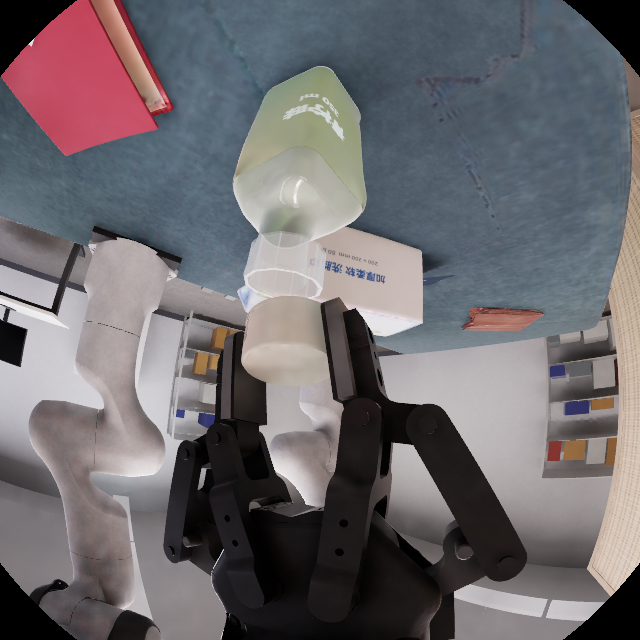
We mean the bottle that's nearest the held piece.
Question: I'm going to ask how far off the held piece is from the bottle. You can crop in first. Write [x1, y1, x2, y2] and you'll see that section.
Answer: [200, 230, 390, 420]
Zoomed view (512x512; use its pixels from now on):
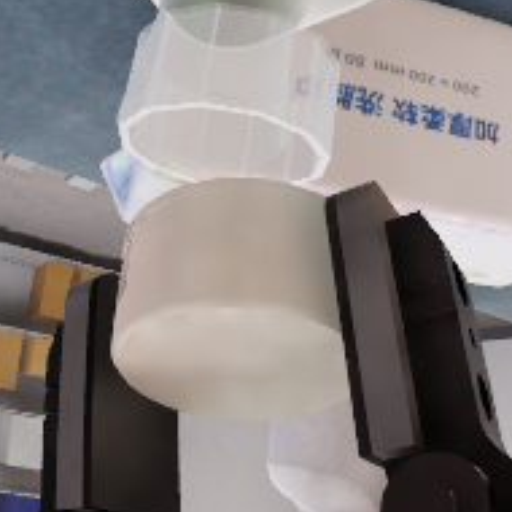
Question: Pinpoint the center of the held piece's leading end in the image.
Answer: [246, 258]
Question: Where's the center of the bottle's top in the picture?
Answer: [222, 151]
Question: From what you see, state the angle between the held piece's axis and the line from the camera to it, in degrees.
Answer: 54.9
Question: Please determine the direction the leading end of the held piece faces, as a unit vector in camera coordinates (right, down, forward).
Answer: [-0.02, -0.80, 0.59]
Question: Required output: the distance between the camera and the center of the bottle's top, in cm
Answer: 11.5 cm
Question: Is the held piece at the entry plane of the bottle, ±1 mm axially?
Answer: No
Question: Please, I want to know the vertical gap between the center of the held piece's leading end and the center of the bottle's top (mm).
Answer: 14.3
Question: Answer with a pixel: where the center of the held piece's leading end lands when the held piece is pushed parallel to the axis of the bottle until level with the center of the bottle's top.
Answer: [258, 174]
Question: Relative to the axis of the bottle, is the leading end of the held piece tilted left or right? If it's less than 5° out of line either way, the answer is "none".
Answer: none
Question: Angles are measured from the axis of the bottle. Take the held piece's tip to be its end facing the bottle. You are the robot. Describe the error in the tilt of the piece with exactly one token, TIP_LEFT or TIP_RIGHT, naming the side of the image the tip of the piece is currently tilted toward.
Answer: TIP_LEFT
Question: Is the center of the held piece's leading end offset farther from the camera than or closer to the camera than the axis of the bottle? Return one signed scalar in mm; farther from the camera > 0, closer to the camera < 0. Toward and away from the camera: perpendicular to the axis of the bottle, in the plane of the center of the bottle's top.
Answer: 7.4
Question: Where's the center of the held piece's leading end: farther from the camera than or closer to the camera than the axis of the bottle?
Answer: Farther
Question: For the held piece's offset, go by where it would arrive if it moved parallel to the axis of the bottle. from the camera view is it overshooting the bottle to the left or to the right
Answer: to the right
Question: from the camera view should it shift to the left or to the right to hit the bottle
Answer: to the left
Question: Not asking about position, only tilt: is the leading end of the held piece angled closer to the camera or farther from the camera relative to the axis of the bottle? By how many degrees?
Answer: 20.9° farther
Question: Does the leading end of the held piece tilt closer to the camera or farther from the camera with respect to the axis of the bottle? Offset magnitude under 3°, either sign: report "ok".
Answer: Farther
